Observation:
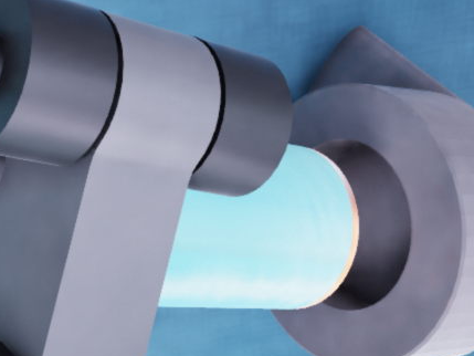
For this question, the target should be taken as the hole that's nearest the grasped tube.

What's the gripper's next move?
Tilt the grasped tube's tail end 4 degrees toward the bottom of the picture and 5 degrees to the far side, pivoting on its leading end. Then slide it straight in.
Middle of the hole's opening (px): (341, 223)
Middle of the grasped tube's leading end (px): (293, 226)
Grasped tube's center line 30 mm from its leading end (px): (212, 218)
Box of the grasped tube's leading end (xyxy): [234, 146, 360, 308]
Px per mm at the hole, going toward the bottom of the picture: 3.7
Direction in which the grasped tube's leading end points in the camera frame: [0.77, 0.17, 0.61]
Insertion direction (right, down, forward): [0.82, 0.08, 0.56]
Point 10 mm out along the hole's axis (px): (315, 223)
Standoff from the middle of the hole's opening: 18.3 mm
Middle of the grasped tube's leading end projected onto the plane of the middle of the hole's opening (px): (341, 225)
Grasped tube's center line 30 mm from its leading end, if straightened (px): (205, 227)
